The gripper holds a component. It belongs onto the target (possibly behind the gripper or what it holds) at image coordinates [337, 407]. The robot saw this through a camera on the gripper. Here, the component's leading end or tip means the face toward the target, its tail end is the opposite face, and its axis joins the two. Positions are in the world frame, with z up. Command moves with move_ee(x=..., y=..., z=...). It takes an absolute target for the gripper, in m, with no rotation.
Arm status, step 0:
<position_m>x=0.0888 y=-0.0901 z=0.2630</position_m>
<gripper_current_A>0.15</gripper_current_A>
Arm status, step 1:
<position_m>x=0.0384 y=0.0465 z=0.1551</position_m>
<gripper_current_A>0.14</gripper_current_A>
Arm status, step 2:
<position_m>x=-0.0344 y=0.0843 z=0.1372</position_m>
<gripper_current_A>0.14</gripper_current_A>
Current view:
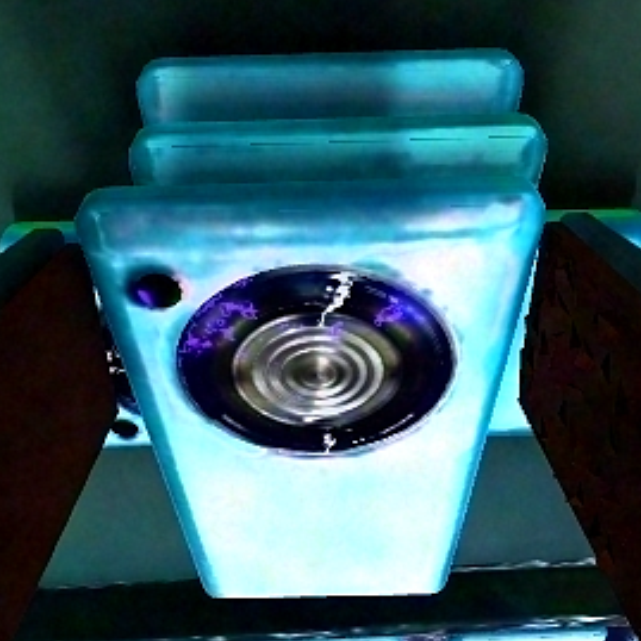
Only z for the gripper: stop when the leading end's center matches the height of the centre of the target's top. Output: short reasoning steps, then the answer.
Now at x=-0.0344 y=0.0843 z=0.1372
Move by x=0.0000 y=0.0000 z=-0.0075
x: -0.0344 + 0.0000 = -0.0344
y: 0.0843 + 0.0000 = 0.0843
z: 0.1372 - 0.0075 = 0.1297
=> move_ee(x=-0.0344, y=0.0843, z=0.1297)
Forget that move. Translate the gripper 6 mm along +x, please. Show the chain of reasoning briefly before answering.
Now at x=-0.0344 y=0.0843 z=0.1372
Move by x=0.0060 y=0.0000 z=0.0000
x: -0.0344 + 0.0060 = -0.0284
y: 0.0843 + 0.0000 = 0.0843
z: 0.1372 + 0.0000 = 0.1372
=> move_ee(x=-0.0284, y=0.0843, z=0.1372)
